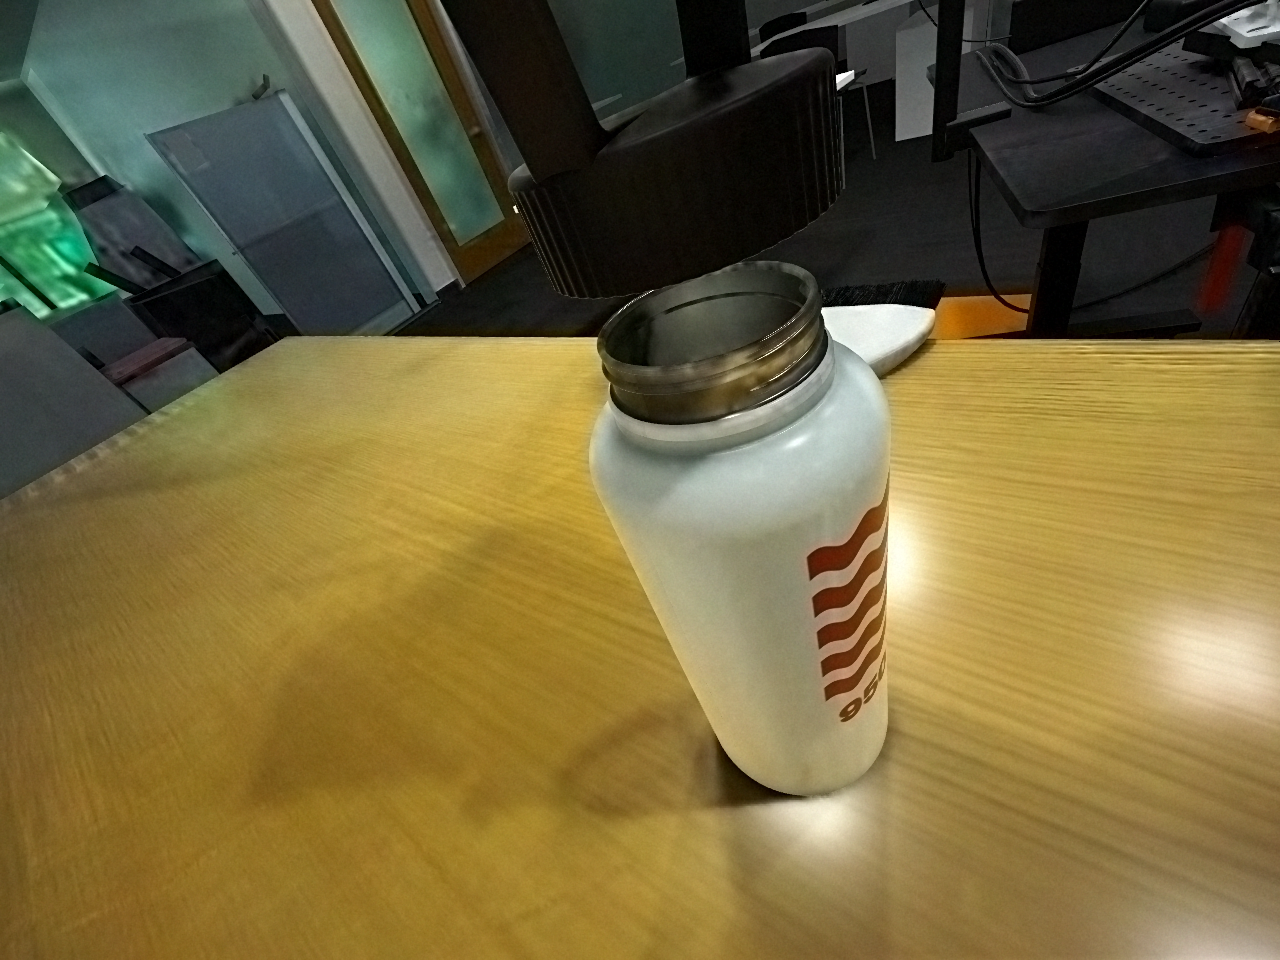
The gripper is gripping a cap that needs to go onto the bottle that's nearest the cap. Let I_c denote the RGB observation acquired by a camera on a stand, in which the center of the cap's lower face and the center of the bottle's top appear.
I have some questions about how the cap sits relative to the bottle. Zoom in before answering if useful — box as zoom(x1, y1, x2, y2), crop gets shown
zoom(470, 0, 1120, 650)
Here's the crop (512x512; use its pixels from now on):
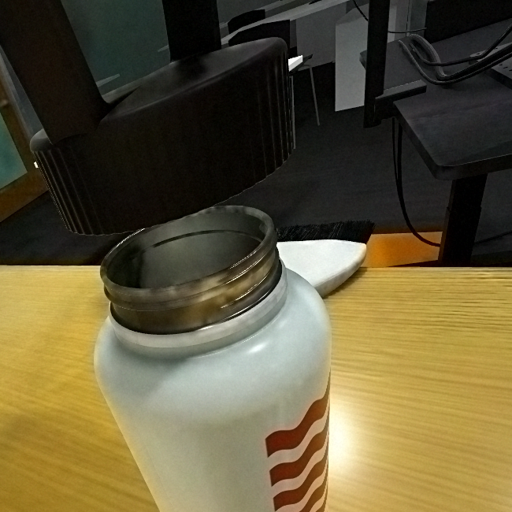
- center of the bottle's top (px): (181, 242)
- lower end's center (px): (170, 181)
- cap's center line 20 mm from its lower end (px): (150, 103)
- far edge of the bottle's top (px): (174, 213)
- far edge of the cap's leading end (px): (164, 156)
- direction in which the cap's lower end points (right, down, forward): [0.32, 0.73, 0.60]
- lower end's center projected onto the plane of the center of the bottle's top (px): (185, 246)
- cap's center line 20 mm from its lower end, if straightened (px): (152, 103)
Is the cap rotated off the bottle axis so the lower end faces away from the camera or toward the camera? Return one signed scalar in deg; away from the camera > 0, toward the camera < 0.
-1
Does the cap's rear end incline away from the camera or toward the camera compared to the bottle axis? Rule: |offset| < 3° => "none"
none
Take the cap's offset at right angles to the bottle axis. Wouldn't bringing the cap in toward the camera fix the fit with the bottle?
No
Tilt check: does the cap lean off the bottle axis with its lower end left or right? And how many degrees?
1° right
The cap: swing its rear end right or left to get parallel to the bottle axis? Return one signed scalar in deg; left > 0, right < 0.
-1
